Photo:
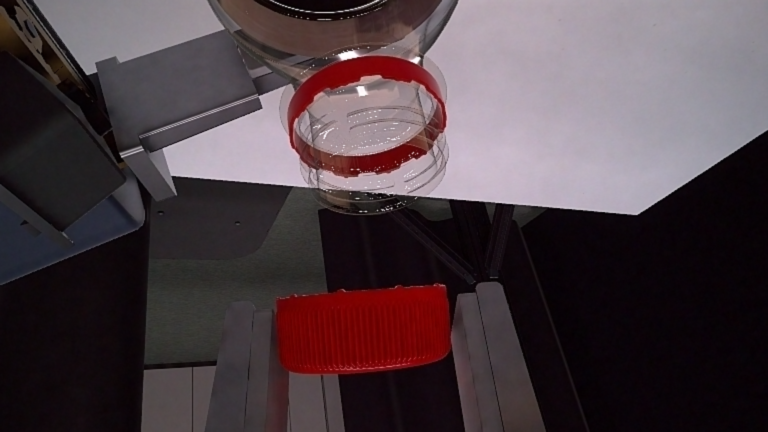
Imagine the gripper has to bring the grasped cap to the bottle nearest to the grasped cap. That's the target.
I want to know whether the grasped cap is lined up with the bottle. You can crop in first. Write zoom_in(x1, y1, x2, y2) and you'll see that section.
zoom_in(180, 20, 530, 370)
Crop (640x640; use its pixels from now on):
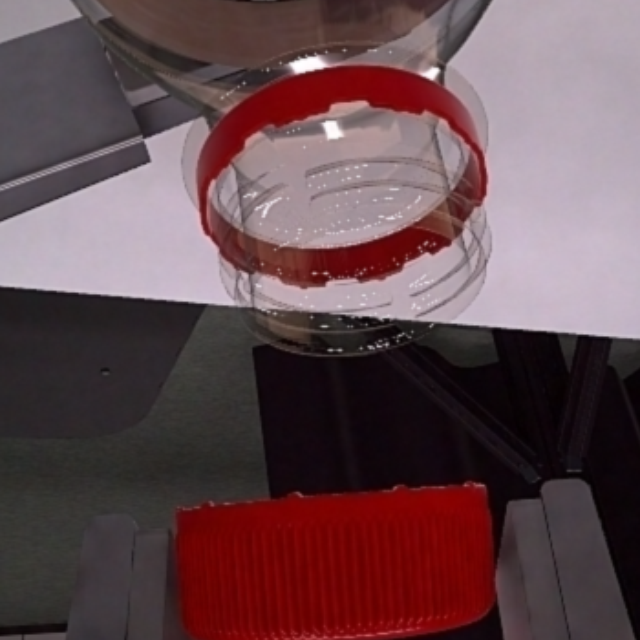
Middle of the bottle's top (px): [362, 294]
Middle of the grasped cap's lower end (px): [331, 494]
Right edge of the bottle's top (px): [488, 273]
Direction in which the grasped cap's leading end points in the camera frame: [-0.08, -0.98, 0.16]

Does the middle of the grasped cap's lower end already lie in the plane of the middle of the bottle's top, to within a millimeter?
No
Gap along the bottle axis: 17 mm
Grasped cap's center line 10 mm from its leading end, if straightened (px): [347, 595]
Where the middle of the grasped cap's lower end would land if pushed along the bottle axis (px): [307, 341]
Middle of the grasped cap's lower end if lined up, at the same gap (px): [393, 453]

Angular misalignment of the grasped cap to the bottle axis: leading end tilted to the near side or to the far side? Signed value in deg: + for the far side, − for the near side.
-18.9

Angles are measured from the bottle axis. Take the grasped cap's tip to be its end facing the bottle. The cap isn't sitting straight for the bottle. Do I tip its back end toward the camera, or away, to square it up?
Toward

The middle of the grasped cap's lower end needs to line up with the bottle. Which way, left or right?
Right

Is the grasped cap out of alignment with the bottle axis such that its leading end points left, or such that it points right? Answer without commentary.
Right

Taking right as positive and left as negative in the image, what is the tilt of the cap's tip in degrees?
5.3°

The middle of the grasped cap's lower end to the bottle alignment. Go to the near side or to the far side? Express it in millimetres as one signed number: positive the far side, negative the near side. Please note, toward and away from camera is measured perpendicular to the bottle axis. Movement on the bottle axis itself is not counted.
-7
